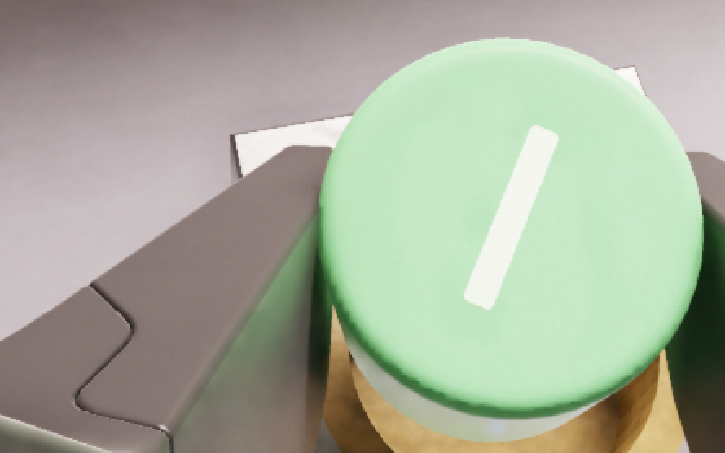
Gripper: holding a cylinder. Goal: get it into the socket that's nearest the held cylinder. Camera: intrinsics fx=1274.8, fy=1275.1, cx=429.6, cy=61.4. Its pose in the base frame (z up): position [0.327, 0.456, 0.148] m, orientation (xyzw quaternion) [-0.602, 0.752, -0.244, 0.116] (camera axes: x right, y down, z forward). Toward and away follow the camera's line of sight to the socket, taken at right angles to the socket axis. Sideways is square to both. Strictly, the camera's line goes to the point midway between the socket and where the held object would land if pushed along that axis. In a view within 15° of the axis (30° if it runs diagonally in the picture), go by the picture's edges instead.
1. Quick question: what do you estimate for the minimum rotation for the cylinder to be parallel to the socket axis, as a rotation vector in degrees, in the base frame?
[8, 9, 0]
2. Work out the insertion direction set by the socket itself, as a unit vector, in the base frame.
[0.00, 0.00, -1.00]
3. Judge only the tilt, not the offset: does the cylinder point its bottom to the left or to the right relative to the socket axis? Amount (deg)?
0 degrees
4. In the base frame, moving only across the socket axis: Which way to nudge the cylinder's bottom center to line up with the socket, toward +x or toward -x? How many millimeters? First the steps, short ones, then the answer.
Move to the right ≈ 3.9 mm, along [-0.65, -0.76, 0.00]
Move away from the viewer ≈ 1.7 mm, along [0.76, -0.65, 0.00]
x: 3.9 × -0.65 + 1.7 × 0.76 = -1.2 mm
Answer: 1.2 mm -x
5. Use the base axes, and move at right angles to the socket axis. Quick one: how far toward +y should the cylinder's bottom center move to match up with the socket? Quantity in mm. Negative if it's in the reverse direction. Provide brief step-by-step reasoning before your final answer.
Move to the right ≈ 3.9 mm, along [-0.65, -0.76, 0.00]
Move away from the viewer ≈ 1.7 mm, along [0.76, -0.65, 0.00]
y: 3.9 × -0.76 + 1.7 × -0.65 = -4.1 mm
Answer: -4.1
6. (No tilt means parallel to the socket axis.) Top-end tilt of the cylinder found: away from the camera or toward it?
The top end is tilted 12° toward the camera.
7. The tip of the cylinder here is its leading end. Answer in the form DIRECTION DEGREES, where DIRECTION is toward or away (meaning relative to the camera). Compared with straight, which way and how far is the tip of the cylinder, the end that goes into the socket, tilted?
away 12
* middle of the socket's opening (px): (505, 341)
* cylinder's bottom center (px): (488, 284)
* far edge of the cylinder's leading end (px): (552, 153)
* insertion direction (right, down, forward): [-0.12, 0.51, 0.85]
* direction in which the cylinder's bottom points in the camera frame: [-0.02, 0.34, 0.94]
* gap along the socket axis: 15.4 mm
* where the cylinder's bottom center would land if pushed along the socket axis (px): (464, 337)
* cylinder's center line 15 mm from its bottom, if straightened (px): (516, 220)
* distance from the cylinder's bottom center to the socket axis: 4.3 mm
